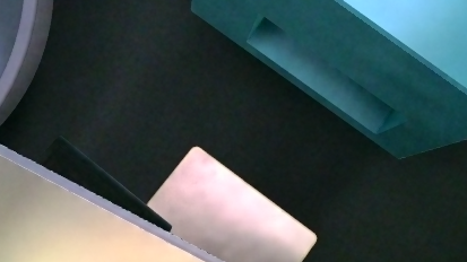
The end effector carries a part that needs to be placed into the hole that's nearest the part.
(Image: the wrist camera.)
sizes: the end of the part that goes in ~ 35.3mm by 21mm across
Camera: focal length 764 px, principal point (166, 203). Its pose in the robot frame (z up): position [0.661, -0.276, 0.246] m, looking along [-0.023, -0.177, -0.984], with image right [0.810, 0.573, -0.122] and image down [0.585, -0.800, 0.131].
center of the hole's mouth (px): (321, 78)
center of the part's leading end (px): (248, 198)
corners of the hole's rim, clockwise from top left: (258, 12), (409, 120), (376, 134), (246, 41)
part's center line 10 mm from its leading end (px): (224, 231)
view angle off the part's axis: 74 deg
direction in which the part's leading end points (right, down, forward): [0.61, -0.77, 0.21]
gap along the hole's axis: 33.7 mm
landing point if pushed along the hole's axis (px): (331, 84)

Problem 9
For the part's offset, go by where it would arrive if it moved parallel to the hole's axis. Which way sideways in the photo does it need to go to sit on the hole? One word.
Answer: left

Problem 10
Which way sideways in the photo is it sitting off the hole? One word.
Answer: right

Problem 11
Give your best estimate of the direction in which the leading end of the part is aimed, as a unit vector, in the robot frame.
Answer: [0.04, 0.92, -0.38]

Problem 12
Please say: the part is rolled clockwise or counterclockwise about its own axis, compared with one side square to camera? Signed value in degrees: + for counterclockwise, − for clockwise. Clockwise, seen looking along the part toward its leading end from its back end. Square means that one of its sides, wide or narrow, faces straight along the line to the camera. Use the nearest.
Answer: -2

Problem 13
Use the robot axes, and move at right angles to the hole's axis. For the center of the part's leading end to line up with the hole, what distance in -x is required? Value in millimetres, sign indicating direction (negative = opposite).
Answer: 2.8

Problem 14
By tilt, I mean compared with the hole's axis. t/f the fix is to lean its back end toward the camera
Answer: false

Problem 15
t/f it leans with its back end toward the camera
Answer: true

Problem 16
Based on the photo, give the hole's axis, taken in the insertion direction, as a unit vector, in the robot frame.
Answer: [0.00, 0.98, -0.20]

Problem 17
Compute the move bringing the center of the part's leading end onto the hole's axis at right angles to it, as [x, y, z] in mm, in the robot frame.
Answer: [-2.8, 0.0, 0.1]
